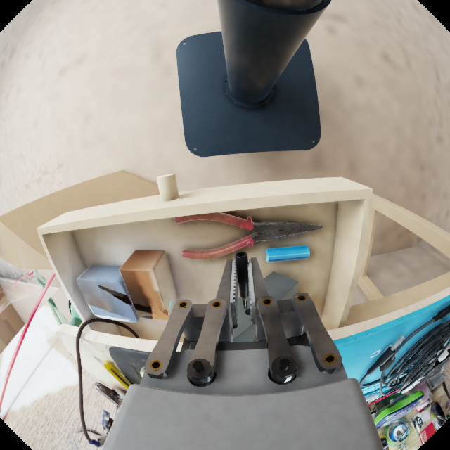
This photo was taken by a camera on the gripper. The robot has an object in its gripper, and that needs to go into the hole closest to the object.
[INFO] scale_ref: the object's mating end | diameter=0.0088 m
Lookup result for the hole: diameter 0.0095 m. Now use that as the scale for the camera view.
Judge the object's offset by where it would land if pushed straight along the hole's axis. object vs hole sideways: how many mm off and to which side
4.0 mm, left

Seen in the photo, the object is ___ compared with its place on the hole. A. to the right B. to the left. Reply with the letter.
B

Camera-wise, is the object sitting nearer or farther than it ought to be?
farther

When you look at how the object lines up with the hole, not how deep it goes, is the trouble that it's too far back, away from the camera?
Yes
